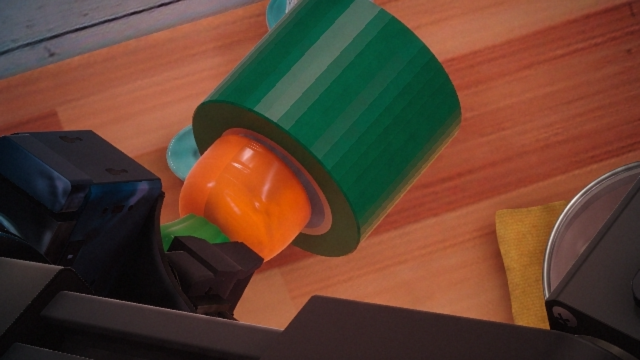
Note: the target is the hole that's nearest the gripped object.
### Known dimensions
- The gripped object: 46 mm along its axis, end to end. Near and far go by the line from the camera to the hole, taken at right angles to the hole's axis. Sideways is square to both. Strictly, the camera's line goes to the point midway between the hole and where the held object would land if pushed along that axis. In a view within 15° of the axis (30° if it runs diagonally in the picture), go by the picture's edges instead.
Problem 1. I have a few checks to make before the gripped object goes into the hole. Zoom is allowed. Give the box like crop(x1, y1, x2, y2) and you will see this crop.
crop(190, 110, 390, 310)
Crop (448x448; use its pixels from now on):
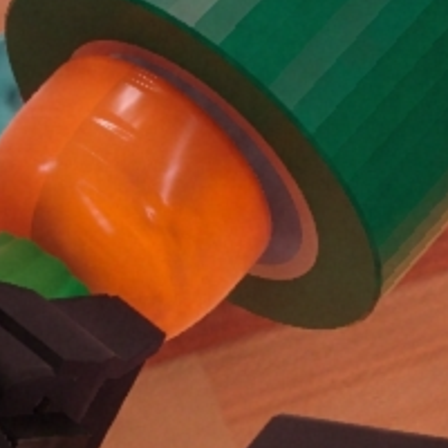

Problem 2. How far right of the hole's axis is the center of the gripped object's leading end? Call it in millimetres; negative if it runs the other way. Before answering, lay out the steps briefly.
Leading end at (161, 155), hole at (187, 159)
Gap along the axis ≈ 1.3 mm
Pushed straight in, it lands at (167, 148)
Its miss has a component of 22.2 px left
Scale that way ≈ 7.5 px/mm
Offset = 22.2 / 7.5 = 3.0 mm
So: -3.0

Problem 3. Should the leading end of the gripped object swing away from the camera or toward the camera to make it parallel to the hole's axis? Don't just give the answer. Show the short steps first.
If it were straight, the gripped object would be seen about 66° from end-on
It's seen about 63° from end-on
Its rear end leans 66 - 63 = 3° toward the camera, so its leading end points away from the camera
So: toward

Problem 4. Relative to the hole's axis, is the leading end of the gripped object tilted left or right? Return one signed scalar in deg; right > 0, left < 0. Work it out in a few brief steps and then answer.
Leading end at (161, 155)
20 mm back along its center line: (70, 255)
If it were straight, that would be at (68, 257)
The difference has a component of 0.7 px right
At about 7.6 px/mm, that's 0.7 / 7.6 = 0.1 mm
Its rear end leans asin(0.1 / 20) = 0° that way
So: 0

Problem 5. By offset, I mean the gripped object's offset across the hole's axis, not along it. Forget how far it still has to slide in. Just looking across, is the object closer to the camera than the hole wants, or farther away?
farther away

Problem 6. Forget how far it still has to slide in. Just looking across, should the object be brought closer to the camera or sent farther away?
closer
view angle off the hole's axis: 66°
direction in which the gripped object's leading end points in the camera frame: [0.59, -0.66, 0.46]
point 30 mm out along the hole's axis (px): (46, 314)
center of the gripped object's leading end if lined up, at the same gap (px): (181, 166)
